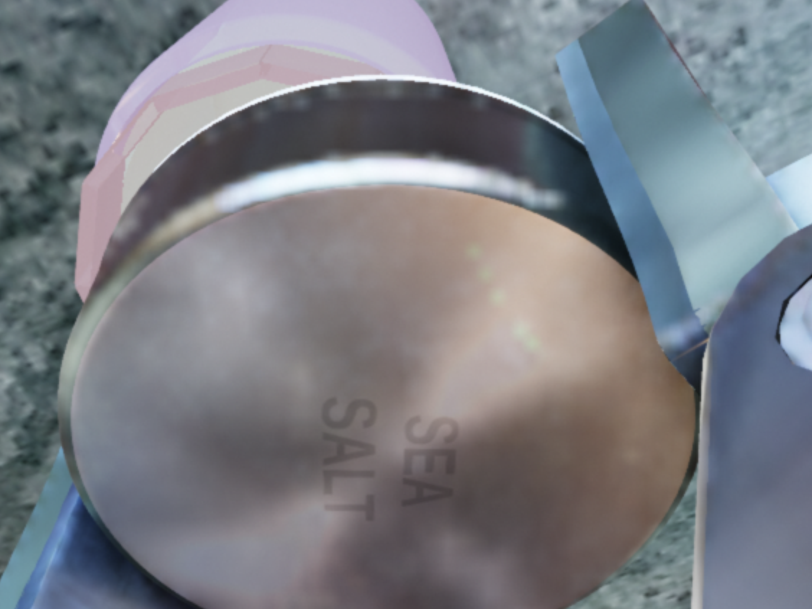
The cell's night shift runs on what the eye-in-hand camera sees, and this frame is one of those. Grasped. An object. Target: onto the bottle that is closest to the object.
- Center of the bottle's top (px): (283, 273)
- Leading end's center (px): (389, 341)
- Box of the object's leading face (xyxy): [103, 72, 666, 533]
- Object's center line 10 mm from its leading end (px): (389, 423)
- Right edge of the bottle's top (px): (484, 296)
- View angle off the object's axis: 36 deg
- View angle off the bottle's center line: 22 deg
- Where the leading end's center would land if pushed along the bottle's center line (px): (387, 271)
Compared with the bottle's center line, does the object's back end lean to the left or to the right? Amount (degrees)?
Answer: 1 deg right
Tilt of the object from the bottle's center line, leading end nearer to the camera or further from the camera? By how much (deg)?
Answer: 11 deg nearer
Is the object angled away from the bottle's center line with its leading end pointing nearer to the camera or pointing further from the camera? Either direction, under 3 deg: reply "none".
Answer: Nearer
